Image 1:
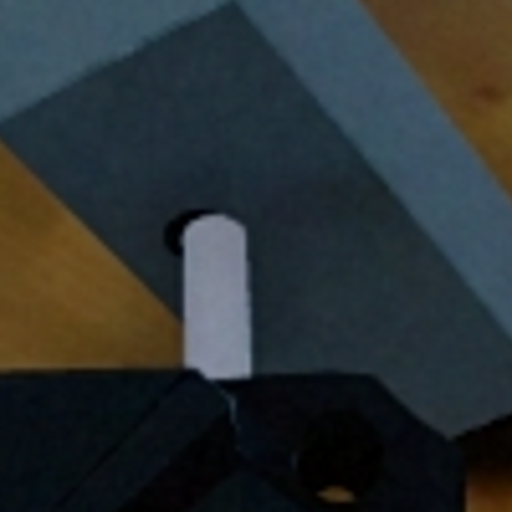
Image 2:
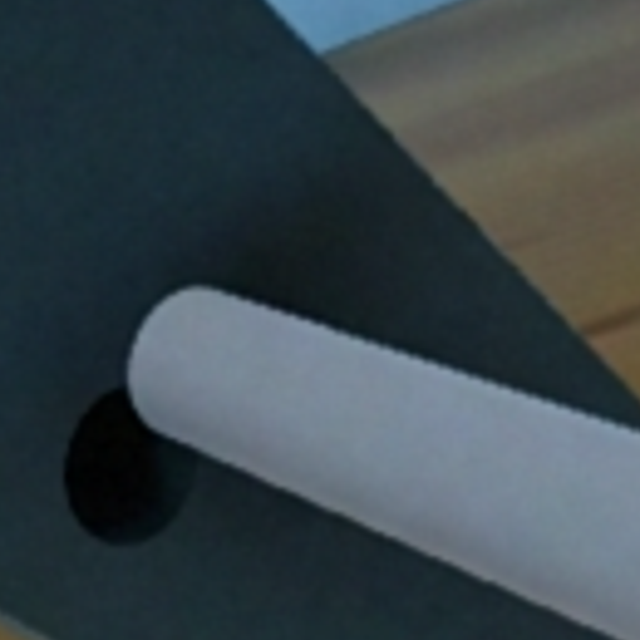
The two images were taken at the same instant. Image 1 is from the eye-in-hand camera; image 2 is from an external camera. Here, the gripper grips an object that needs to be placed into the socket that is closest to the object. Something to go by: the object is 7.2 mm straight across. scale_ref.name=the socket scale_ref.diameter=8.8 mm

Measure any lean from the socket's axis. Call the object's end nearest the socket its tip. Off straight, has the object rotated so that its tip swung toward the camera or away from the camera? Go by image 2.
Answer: Toward the camera
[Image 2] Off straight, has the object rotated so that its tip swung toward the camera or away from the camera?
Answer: Toward the camera
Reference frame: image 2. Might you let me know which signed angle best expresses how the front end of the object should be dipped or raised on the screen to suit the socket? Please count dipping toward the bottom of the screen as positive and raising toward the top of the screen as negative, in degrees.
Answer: +5°
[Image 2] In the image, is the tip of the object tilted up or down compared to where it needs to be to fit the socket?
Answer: up
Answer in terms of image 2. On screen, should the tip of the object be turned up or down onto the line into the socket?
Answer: down
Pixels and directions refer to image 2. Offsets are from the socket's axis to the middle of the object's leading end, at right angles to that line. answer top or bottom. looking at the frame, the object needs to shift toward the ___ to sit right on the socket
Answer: bottom
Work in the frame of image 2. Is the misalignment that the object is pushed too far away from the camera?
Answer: No
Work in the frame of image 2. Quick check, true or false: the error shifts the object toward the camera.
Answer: True
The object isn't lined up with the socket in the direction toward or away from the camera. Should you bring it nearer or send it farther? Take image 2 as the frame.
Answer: Farther
